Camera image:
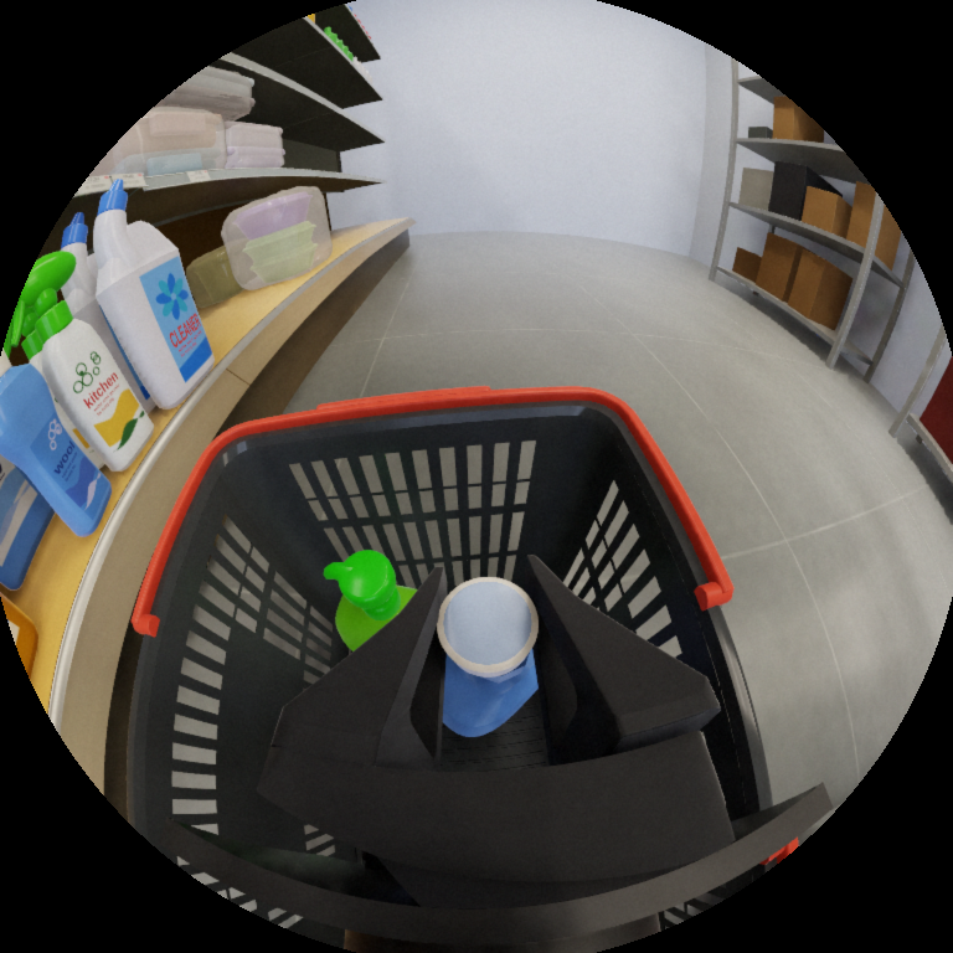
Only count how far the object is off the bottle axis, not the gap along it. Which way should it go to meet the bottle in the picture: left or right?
Right

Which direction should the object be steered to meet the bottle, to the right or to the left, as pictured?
It should be steered to the right.

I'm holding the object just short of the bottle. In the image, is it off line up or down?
up

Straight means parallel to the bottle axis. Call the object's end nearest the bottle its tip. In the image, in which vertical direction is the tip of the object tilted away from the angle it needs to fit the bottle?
Up

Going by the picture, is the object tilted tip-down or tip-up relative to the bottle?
tip-up

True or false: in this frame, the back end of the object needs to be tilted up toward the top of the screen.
True
